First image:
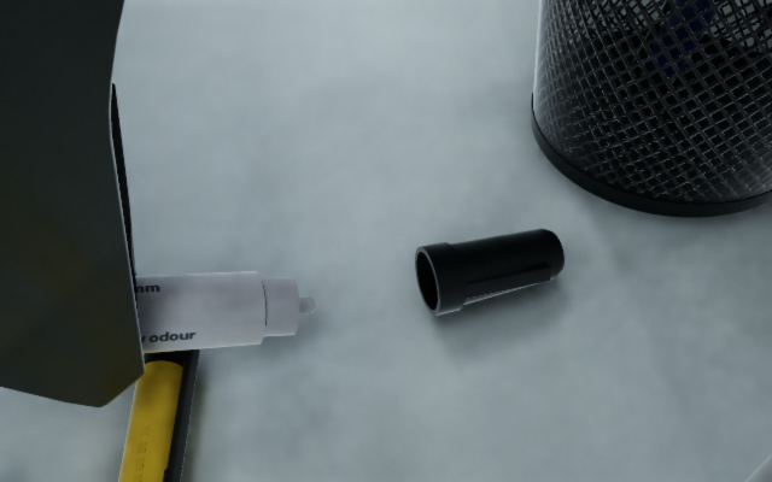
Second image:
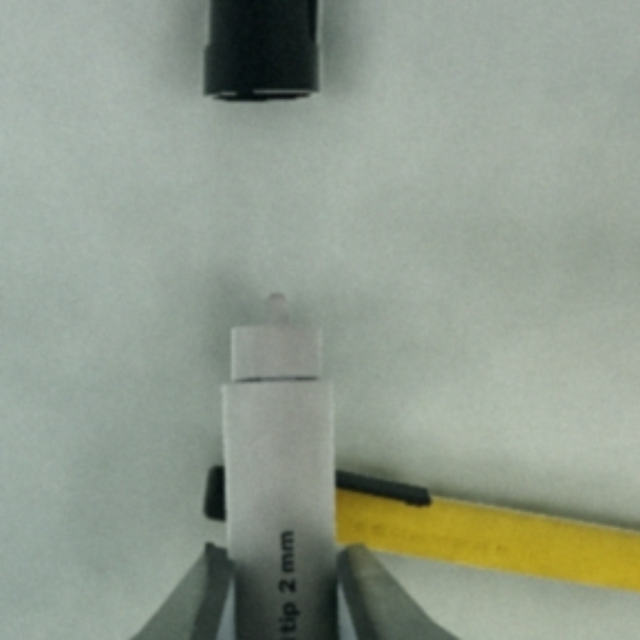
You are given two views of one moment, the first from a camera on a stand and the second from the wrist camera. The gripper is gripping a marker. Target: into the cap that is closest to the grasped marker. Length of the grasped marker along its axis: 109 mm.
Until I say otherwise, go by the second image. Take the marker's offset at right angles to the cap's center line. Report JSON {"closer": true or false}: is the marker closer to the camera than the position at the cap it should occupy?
{"closer": true}
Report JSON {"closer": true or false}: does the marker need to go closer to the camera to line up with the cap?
{"closer": false}
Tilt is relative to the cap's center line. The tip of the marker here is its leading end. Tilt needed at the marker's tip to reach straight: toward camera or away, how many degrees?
Toward, 14.0°
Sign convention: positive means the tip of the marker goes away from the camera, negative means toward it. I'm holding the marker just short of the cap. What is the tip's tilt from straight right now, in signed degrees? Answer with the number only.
14.0
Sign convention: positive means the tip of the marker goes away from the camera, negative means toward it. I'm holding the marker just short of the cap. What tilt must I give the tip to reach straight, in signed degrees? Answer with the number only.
-14.0
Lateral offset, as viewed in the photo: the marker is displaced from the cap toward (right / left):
Right
